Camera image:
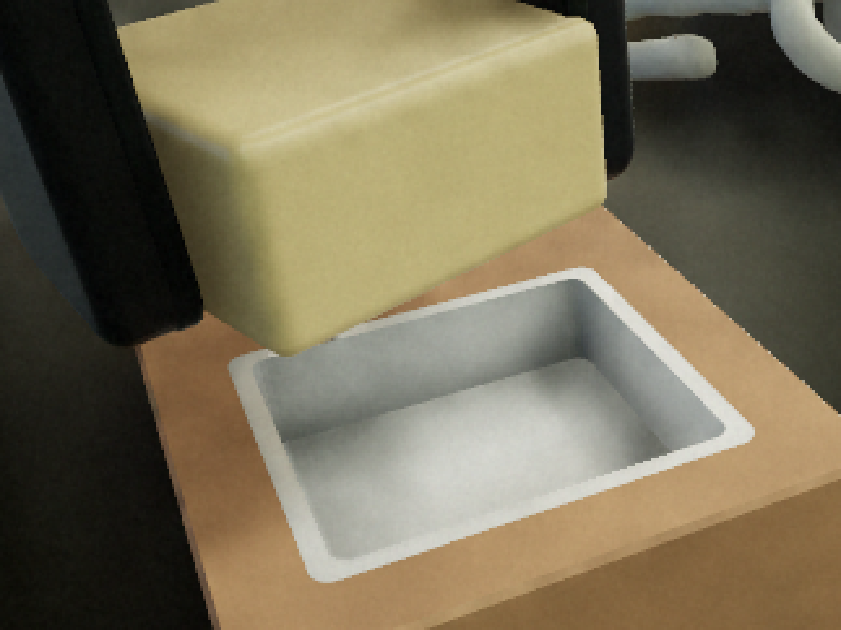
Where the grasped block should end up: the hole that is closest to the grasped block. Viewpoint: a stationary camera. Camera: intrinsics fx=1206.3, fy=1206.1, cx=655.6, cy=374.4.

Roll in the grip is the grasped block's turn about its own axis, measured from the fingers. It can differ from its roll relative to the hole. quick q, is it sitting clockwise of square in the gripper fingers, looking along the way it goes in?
no

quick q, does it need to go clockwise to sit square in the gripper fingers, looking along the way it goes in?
yes

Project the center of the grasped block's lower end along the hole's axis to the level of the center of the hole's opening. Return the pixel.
(378, 380)

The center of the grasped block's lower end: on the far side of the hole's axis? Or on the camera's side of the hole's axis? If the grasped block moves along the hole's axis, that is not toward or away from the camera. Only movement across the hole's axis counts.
Far side

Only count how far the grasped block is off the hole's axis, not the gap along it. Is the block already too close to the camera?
No

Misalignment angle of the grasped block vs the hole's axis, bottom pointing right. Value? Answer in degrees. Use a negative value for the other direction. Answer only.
0

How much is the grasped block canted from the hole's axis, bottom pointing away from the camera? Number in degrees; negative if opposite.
0

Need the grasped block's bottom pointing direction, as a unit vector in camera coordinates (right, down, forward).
[0.03, 0.83, 0.55]

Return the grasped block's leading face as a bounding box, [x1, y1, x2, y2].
[78, 124, 614, 370]

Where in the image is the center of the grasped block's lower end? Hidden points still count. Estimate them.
(349, 225)

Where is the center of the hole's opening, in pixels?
(477, 395)

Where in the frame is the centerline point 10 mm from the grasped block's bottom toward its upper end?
(327, 109)

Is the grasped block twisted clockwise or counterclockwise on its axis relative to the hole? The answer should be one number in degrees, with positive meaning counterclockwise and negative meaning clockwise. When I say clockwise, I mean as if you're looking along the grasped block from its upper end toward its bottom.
+21

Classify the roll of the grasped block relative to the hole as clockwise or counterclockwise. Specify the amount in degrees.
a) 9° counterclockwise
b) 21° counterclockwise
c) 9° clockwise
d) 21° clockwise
b

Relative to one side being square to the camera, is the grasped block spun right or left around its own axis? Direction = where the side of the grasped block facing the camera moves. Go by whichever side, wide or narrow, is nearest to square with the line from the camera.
Right

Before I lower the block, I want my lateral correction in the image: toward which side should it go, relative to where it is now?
The right.

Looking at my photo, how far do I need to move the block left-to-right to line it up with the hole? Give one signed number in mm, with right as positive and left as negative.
+8.2 mm
